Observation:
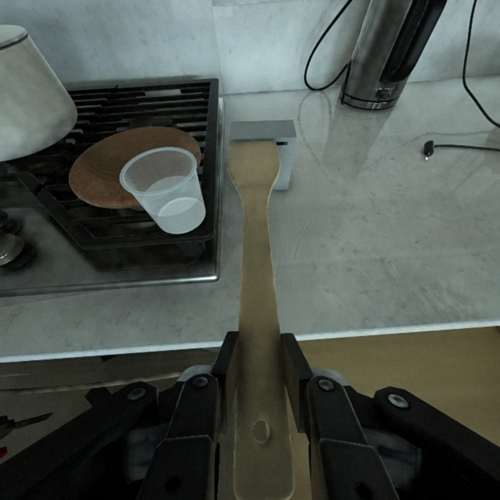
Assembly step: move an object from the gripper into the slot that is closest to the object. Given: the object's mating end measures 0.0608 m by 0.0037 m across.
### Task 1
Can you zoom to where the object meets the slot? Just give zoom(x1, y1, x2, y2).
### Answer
zoom(170, 100, 360, 290)
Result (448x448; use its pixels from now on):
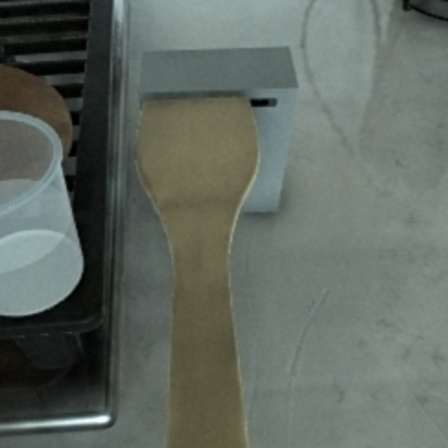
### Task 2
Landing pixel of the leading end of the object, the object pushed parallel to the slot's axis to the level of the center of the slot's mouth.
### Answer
(195,99)
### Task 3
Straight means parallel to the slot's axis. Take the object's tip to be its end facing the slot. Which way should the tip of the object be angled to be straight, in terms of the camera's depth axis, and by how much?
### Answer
Toward the camera, 4.3°
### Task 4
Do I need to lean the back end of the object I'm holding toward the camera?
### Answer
No.
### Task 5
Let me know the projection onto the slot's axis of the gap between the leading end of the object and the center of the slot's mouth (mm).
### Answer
0.6
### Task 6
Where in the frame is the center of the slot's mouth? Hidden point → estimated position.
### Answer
(214,104)
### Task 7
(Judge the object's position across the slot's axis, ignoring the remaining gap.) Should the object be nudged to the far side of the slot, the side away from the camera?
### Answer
Yes
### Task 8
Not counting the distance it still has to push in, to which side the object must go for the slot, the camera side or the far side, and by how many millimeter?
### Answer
To the far side, 3.1 mm.
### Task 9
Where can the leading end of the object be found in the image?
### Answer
(195,100)
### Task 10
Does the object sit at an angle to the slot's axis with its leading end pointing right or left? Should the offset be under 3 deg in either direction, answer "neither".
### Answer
neither
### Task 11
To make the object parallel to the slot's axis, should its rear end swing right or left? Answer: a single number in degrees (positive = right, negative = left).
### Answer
-1.0
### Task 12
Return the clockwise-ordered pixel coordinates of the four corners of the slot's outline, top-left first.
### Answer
(159,101), (269,98), (268,106), (160,109)
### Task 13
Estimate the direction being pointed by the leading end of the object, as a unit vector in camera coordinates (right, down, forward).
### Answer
[-0.01, -0.81, 0.59]
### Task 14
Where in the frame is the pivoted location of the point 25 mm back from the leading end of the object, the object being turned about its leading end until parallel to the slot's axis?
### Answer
(195,126)
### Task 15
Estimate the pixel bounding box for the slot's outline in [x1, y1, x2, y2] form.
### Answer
[159, 98, 269, 109]
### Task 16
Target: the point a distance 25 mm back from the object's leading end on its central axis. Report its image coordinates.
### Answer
(196,122)
